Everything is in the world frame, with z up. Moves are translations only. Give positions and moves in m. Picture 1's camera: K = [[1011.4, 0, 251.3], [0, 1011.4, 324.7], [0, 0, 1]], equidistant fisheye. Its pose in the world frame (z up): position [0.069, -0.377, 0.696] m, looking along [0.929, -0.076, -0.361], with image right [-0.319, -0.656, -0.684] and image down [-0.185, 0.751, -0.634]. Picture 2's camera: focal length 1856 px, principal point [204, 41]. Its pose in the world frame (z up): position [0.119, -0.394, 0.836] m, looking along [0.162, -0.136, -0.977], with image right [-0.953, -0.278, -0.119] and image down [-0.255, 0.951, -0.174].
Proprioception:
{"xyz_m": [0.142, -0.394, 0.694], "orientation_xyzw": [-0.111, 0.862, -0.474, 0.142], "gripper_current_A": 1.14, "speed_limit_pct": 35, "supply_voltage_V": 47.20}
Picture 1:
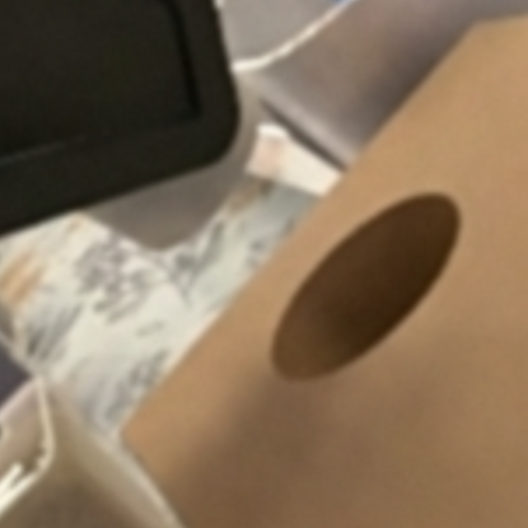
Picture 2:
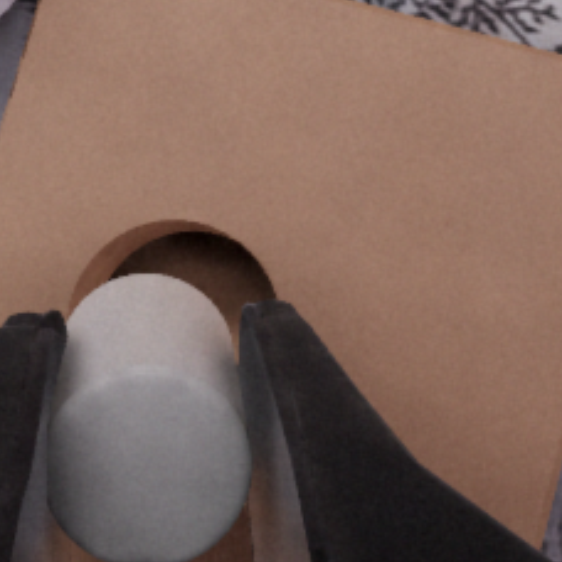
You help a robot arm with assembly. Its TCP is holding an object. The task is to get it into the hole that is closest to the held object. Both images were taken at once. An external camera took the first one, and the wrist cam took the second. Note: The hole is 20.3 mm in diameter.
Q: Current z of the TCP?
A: 0.694 m
